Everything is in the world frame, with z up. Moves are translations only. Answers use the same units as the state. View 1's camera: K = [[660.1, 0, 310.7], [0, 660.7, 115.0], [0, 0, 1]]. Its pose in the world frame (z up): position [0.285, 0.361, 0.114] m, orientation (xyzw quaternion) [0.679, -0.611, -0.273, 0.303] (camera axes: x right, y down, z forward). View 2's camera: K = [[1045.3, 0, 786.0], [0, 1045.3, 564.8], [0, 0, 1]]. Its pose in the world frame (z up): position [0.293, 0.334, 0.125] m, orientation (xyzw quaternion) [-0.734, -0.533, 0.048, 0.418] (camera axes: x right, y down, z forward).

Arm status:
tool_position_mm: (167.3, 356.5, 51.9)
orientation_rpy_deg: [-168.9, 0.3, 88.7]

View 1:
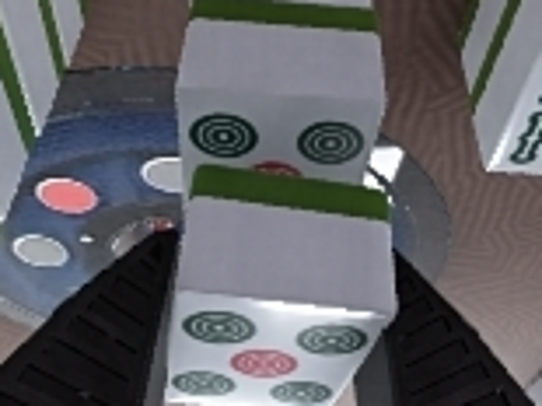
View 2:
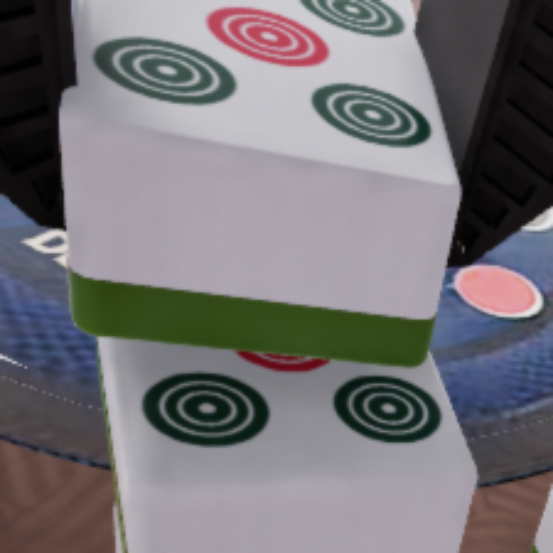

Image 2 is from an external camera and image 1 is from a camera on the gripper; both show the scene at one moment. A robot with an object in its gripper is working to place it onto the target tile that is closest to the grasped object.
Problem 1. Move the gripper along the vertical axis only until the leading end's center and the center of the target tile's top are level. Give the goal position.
(167.3, 356.5, 47.8)
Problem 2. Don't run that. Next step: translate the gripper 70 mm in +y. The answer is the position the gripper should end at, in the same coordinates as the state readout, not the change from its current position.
(167.3, 426.5, 51.9)
